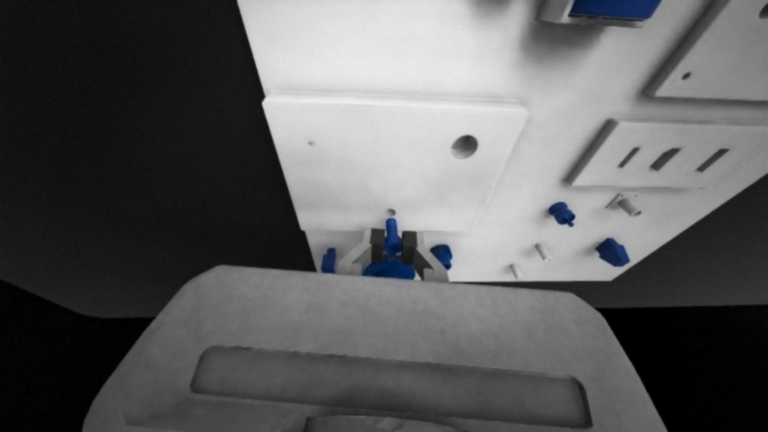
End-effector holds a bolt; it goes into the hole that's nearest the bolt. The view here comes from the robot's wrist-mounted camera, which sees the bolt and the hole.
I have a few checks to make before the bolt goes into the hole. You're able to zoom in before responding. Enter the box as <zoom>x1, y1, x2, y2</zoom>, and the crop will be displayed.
<zoom>350, 180, 450, 280</zoom>
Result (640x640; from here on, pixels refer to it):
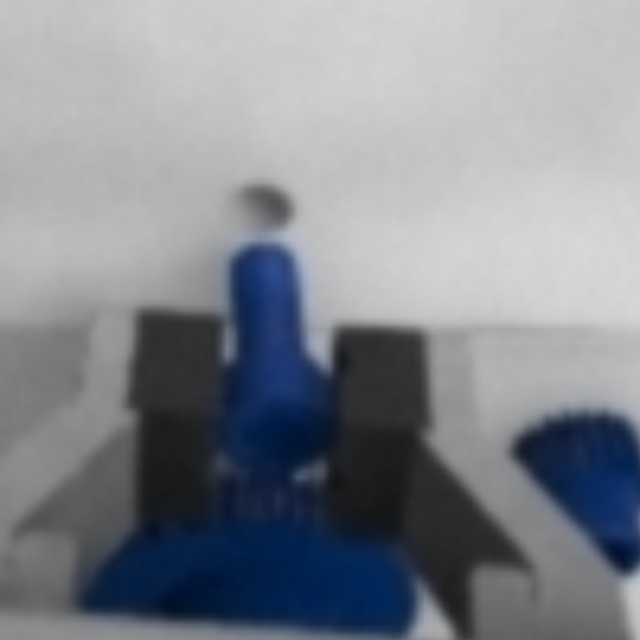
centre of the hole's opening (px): x=256, y=212
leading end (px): x=263, y=267
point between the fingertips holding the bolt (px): x=277, y=350
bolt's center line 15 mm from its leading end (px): x=270, y=354
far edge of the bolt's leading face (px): x=265, y=292
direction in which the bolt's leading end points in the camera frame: [-0.02, -0.64, 0.77]
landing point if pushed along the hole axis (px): x=259, y=213
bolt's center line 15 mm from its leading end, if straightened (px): x=271, y=361
